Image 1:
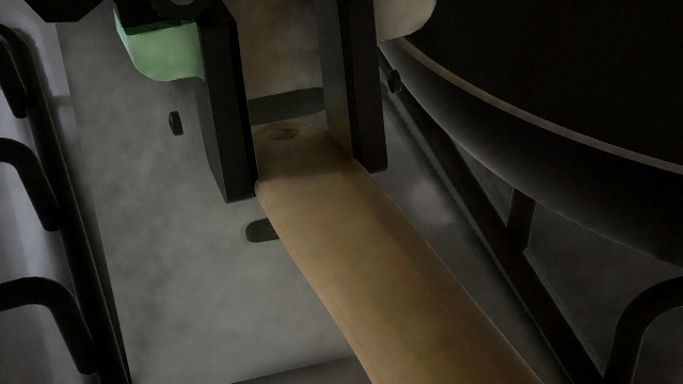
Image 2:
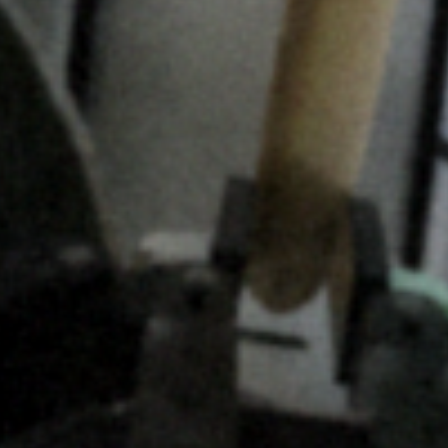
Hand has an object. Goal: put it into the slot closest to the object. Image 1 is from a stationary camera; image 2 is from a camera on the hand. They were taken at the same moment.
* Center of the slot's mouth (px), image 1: (281, 106)
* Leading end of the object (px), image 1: (277, 135)
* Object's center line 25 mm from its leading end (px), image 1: (303, 169)
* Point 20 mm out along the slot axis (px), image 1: (303, 164)
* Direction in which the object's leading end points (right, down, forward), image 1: [-0.24, -0.29, 0.93]
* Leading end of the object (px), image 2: (277, 305)
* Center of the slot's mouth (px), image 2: (260, 337)
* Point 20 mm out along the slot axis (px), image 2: (277, 247)
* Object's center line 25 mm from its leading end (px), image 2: (296, 211)
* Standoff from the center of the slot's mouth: 6.9 mm
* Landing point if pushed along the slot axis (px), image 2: (272, 335)
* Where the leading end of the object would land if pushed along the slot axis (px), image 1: (269, 116)
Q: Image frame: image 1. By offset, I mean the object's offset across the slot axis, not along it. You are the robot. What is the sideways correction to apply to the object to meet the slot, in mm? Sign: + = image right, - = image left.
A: +2.9 mm
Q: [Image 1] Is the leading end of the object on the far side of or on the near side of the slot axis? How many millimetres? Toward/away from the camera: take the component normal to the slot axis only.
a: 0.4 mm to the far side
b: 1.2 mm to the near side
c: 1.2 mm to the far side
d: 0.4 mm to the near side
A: c
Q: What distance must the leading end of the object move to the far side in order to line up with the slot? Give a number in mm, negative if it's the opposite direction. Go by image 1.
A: -1.2
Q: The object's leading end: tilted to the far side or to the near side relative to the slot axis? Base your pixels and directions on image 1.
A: Far side
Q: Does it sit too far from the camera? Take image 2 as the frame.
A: Yes.
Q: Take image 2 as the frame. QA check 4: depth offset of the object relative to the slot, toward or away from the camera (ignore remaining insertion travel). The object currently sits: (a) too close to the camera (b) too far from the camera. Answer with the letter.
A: b
